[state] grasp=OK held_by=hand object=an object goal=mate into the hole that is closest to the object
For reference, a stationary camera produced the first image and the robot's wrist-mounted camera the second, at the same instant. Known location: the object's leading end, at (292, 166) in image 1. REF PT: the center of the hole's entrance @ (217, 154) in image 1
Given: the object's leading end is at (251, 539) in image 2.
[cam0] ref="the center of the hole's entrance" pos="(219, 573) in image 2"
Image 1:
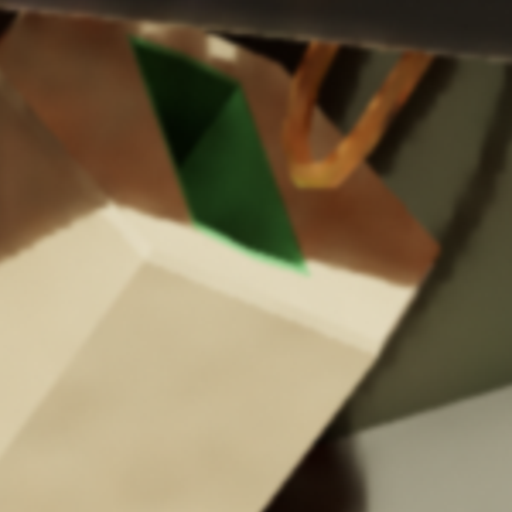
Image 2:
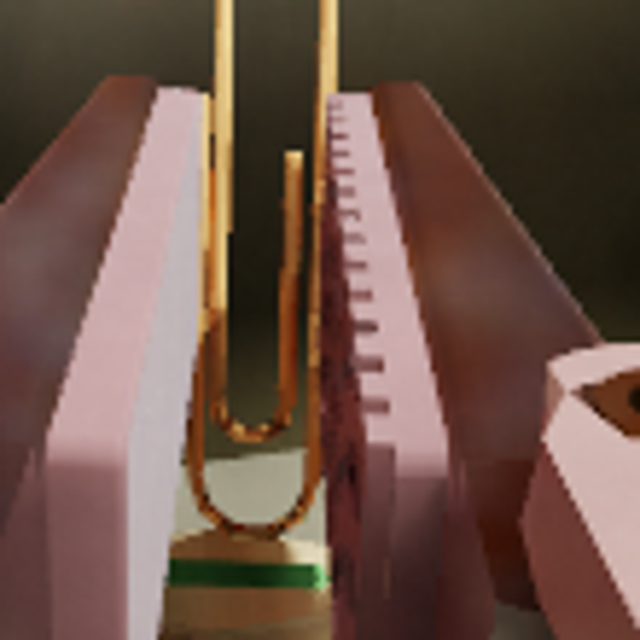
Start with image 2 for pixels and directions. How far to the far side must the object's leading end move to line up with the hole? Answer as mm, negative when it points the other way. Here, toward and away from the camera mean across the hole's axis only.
-2.3
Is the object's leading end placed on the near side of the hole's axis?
No
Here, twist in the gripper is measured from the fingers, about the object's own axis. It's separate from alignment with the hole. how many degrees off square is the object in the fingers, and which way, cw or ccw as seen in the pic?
5° cw
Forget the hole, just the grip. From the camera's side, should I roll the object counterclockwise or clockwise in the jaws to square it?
counterclockwise
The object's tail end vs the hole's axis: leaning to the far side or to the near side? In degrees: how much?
Near side, 3°
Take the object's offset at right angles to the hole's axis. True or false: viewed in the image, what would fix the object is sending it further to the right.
False
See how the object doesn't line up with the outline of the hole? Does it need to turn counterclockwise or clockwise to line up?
counterclockwise
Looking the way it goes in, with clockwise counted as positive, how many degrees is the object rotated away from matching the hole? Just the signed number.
+4
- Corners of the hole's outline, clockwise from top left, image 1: (131, 36), (236, 81), (305, 273), (197, 228)
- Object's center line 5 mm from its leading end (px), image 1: (345, 86)
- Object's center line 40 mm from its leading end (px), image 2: (265, 22)
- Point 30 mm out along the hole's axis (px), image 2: (226, 185)
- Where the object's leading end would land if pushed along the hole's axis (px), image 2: (250, 565)
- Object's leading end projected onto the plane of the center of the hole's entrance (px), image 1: (268, 199)
